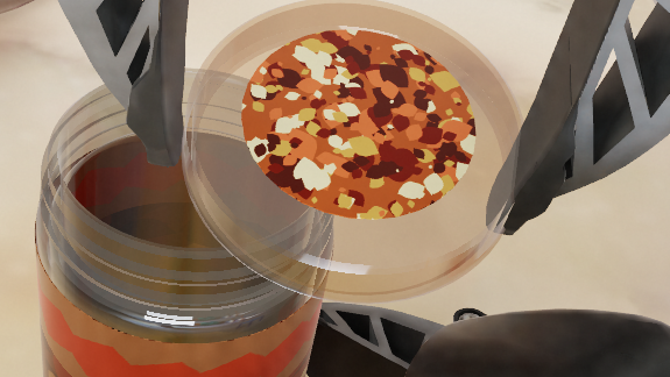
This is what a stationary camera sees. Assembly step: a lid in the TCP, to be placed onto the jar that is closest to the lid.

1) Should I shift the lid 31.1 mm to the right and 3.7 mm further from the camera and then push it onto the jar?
No. That move goes the wrong way. Tilt the lid's top 13.9 degrees further from the camera, pivoting on its lower end. Shift the lid 31.1 mm to the left and 3.7 mm further from the camera. Then push it straight on.
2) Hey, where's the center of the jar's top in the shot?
[193, 150]
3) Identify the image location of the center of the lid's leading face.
[350, 155]
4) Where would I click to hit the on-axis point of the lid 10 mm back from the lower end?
[357, 125]
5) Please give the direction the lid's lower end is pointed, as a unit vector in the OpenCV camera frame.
[-0.09, 0.55, 0.83]
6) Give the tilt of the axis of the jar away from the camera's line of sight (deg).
48.9 degrees
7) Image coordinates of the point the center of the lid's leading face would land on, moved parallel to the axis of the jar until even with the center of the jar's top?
[343, 185]
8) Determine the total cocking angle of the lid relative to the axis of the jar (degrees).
13.9 degrees
